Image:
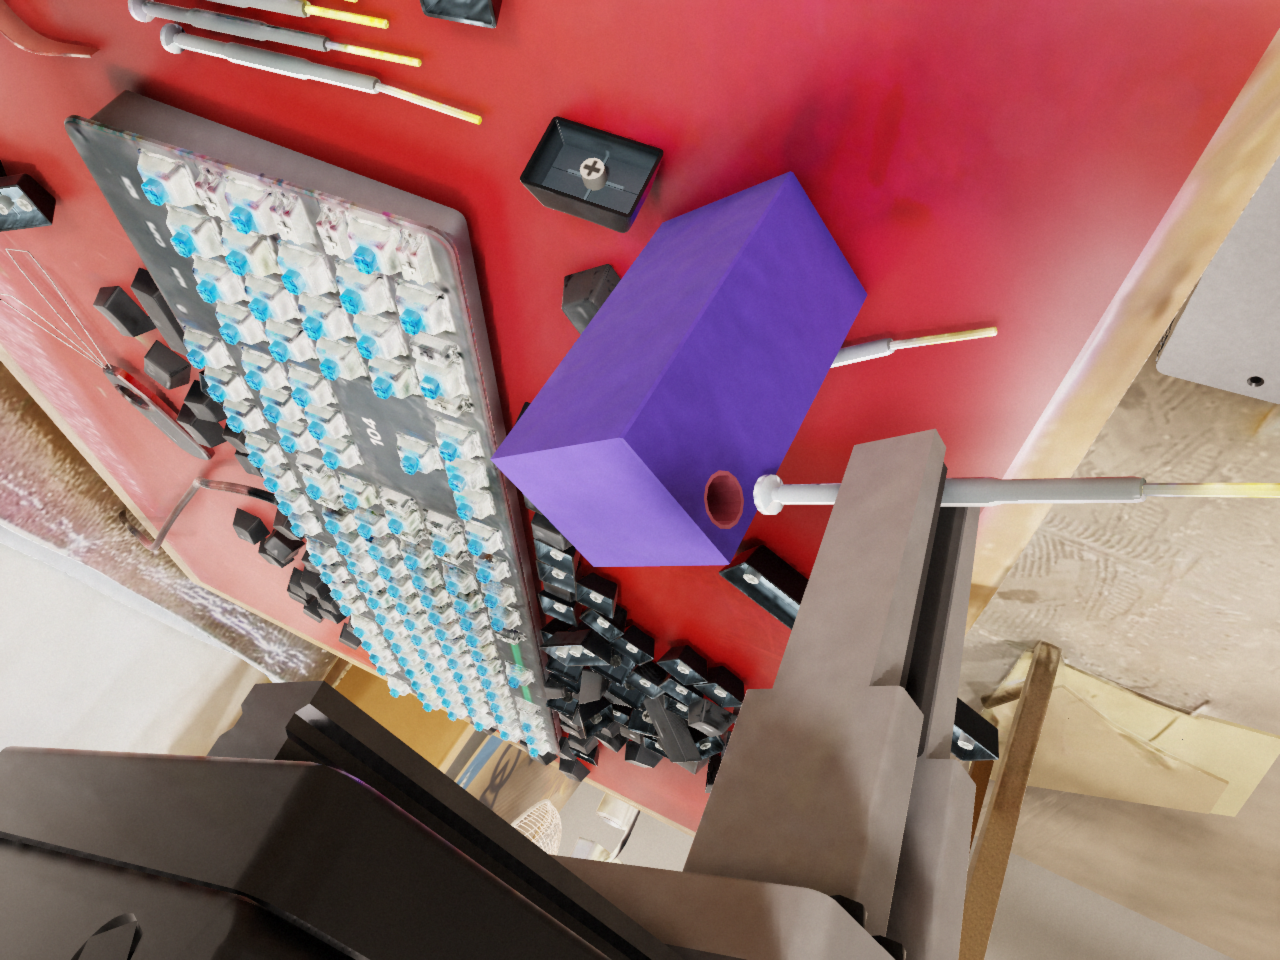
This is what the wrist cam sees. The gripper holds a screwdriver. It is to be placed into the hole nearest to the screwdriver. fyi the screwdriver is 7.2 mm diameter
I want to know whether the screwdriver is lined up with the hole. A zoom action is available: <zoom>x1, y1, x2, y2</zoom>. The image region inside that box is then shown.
<zoom>670, 420, 850, 600</zoom>
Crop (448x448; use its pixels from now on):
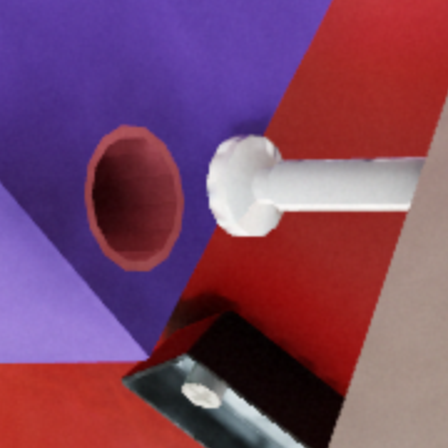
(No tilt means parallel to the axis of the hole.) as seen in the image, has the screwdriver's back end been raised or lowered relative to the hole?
it's been lowered.
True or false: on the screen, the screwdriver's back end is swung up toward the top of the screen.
False
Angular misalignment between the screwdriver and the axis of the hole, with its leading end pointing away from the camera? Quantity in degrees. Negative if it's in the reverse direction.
0
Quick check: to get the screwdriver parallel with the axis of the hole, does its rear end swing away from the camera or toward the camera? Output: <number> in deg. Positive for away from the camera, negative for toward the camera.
0
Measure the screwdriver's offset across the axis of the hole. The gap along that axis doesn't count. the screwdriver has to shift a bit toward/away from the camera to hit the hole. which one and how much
toward, 3.4 mm
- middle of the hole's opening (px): (135, 198)
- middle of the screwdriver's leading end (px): (234, 186)
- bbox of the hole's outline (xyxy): [92, 136, 176, 260]
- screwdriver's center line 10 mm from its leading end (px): (349, 184)
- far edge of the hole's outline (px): (176, 194)
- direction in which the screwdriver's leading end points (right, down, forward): [-0.69, 0.02, 0.72]
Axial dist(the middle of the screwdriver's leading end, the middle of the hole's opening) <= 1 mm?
no
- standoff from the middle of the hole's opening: 6.5 mm
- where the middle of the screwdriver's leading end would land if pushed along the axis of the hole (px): (166, 191)
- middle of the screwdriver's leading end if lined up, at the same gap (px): (204, 192)
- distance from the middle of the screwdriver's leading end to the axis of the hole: 3.4 mm
